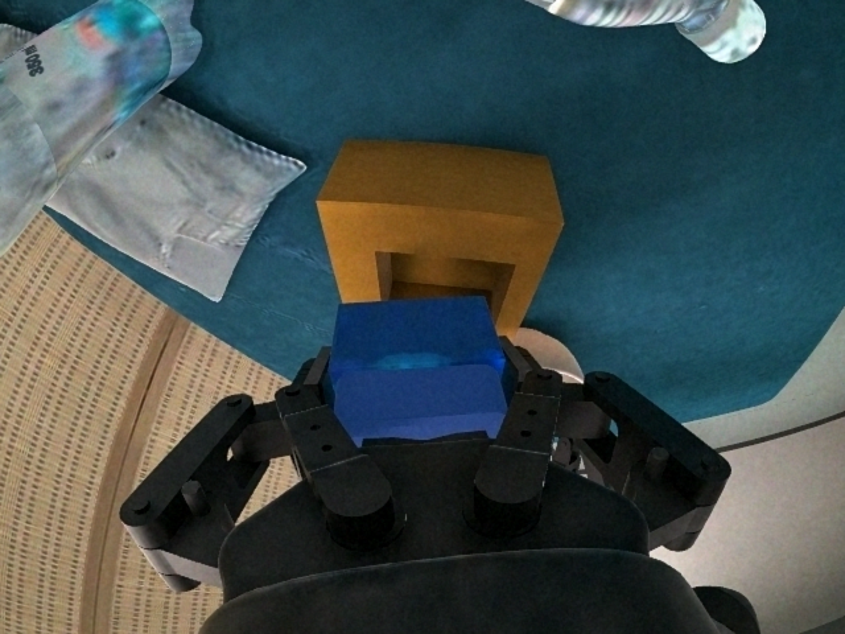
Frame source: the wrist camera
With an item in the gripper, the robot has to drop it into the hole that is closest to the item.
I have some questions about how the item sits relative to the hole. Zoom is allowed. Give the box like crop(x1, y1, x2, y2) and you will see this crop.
crop(280, 180, 610, 510)
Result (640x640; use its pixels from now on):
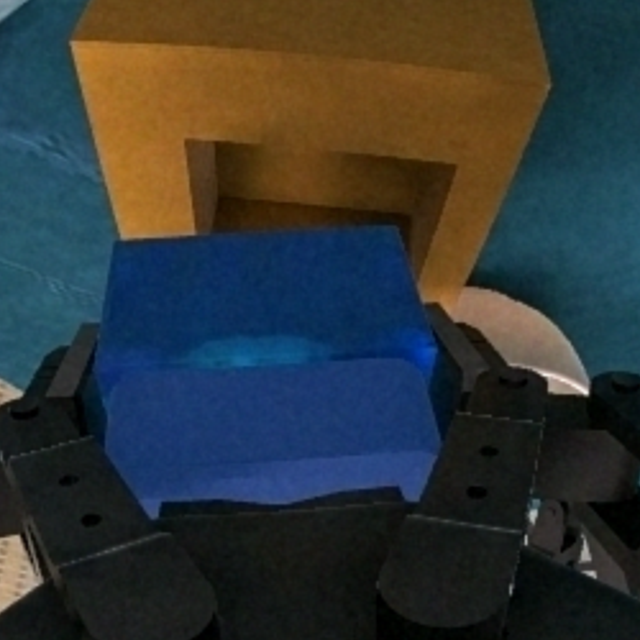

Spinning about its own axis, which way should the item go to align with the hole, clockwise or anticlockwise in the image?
It should go clockwise.

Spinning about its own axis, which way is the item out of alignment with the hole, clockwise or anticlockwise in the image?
It's out anticlockwise.

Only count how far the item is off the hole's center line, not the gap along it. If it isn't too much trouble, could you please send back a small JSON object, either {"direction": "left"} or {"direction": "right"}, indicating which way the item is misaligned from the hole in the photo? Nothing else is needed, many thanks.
{"direction": "left"}

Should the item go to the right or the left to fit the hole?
It should go to the right.

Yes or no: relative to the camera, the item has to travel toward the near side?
No

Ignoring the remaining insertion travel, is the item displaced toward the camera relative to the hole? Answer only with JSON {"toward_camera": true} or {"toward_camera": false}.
{"toward_camera": true}

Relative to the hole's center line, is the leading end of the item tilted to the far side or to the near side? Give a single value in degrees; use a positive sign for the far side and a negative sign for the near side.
19

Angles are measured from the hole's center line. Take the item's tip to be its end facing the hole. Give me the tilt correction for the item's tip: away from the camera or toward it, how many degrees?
Toward the camera, 19°

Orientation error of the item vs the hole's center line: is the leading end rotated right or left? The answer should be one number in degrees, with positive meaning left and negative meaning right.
9

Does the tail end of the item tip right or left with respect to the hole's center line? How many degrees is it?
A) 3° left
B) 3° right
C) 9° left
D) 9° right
D
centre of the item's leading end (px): (259, 335)
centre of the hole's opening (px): (313, 230)
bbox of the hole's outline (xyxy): [183, 137, 458, 301]
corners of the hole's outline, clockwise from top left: (183, 137), (458, 164), (411, 301), (202, 281)
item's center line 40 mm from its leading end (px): (270, 472)
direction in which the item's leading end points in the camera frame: [-0.07, -0.64, 0.77]
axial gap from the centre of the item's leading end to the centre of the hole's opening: 36.4 mm
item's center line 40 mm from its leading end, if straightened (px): (239, 495)
